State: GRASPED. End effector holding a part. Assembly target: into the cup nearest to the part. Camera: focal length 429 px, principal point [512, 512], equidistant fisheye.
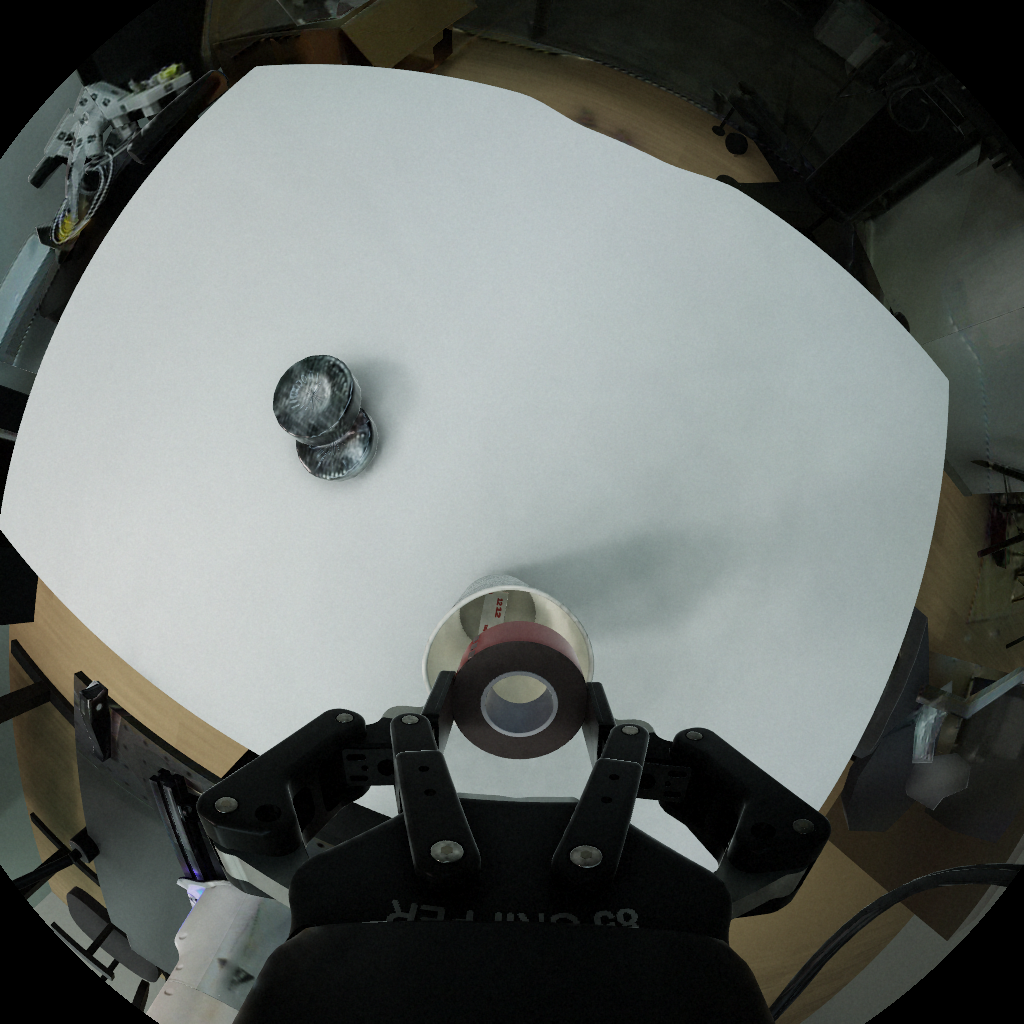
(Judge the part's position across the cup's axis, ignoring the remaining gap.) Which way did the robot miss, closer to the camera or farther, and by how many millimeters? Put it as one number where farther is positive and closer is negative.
-7.8 mm
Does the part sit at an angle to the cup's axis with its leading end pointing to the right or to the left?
right
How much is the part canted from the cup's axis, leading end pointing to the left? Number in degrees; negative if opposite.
-6.5
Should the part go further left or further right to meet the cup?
left
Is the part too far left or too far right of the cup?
right
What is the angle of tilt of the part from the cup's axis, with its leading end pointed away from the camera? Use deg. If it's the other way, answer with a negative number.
-1.9
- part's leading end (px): [519, 677]
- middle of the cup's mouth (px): [509, 669]
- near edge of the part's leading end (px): [505, 620]
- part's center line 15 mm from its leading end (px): [518, 692]
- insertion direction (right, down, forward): [-0.08, 0.01, 1.00]
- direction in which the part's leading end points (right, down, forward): [0.02, -0.05, 1.00]
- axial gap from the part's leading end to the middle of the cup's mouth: 31.9 mm
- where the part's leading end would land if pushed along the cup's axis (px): [513, 654]
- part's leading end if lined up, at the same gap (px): [515, 694]
